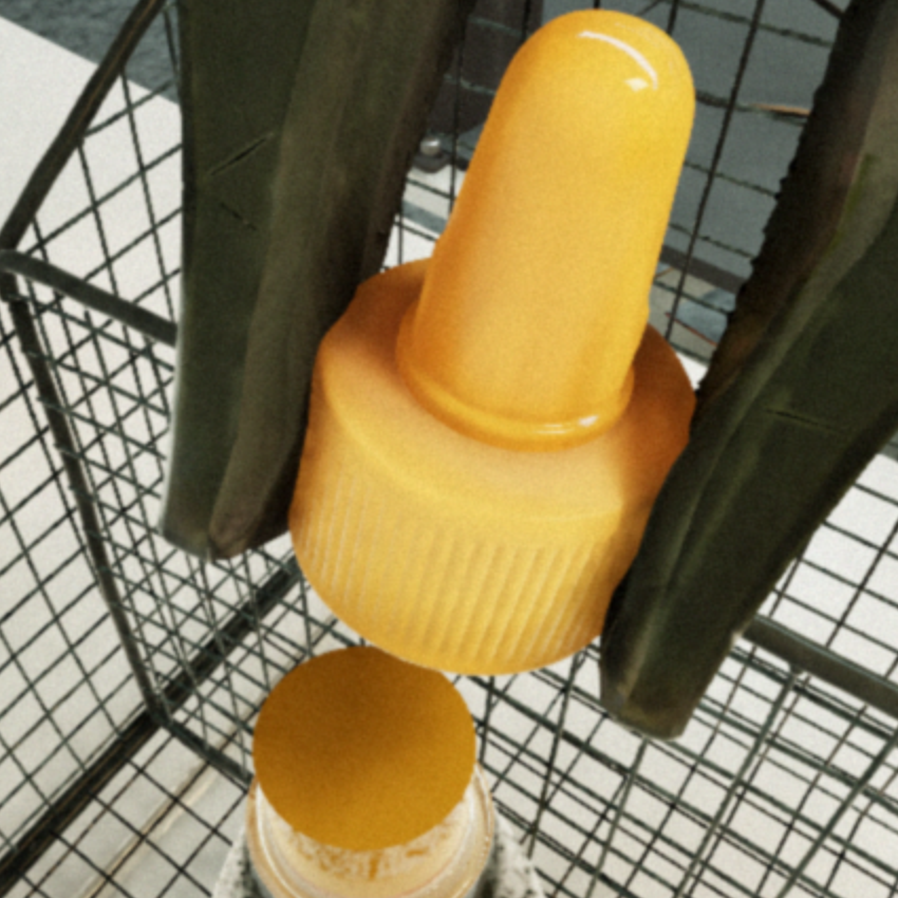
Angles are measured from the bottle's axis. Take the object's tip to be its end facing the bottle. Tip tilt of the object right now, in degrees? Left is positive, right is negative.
+9.4°
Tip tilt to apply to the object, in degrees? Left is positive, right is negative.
-9.4°
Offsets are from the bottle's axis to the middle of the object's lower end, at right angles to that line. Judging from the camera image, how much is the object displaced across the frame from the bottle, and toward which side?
10 mm toward the right
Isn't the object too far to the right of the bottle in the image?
Yes
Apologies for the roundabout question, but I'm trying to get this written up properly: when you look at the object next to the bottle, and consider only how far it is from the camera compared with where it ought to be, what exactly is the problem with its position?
It's too far from the camera
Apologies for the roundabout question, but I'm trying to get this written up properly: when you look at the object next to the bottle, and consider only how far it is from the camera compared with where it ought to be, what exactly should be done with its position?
Move it closer to the camera
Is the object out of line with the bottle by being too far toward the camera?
No
